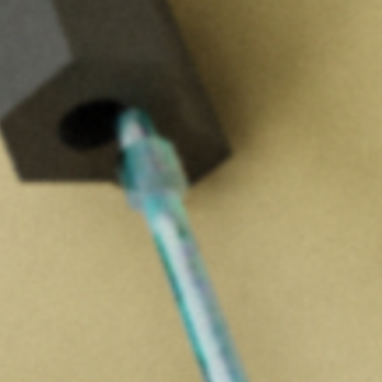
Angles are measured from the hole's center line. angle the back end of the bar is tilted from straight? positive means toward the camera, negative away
+5°
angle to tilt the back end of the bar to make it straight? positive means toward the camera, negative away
-5°
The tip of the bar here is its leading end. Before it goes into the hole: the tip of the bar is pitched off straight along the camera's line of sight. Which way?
Away from the lens
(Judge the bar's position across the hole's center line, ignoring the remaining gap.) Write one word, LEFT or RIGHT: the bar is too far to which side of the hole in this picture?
RIGHT
